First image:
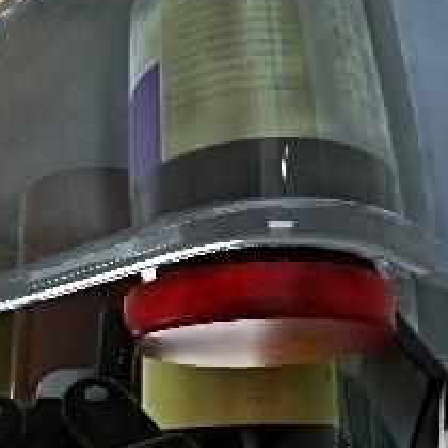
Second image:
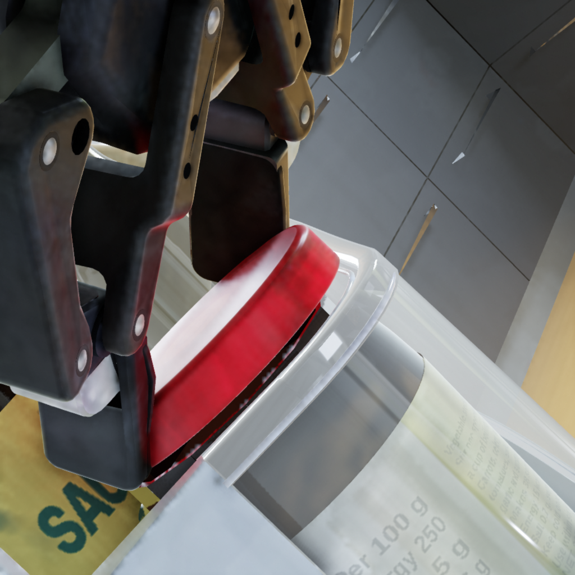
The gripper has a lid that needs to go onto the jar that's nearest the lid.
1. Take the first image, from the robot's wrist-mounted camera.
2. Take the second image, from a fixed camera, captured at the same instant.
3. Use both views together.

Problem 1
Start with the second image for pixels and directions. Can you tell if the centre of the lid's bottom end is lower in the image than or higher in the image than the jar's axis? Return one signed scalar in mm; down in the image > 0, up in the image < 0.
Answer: -4
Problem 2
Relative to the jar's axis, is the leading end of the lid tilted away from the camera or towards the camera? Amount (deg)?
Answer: 1 deg towards
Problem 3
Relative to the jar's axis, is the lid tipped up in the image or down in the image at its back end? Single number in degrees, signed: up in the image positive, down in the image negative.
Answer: 1
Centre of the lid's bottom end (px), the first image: (258, 301)
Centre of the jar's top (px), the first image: (270, 297)
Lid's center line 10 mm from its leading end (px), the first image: (260, 343)
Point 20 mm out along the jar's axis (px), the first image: (275, 379)
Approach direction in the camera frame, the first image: [0.00, -0.95, 0.31]
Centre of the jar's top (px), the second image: (222, 387)
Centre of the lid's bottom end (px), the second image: (231, 366)
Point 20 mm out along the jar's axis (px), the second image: (153, 321)
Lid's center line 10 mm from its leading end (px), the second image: (197, 332)
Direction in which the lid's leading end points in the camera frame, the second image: [0.70, 0.70, 0.15]
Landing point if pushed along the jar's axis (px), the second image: (236, 371)
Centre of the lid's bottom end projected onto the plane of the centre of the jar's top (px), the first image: (258, 294)
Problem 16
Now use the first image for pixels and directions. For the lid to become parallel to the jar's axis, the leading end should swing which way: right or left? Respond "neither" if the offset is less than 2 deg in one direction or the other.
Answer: neither
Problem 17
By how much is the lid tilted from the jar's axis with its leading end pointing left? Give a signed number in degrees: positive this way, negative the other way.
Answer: -1
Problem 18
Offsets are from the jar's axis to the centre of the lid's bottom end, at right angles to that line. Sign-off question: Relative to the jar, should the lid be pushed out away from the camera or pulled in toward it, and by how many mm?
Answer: Out away from the camera, 3 mm
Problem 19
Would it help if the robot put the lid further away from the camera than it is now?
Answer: Yes
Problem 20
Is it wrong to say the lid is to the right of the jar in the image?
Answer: Yes
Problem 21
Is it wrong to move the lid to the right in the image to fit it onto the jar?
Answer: No
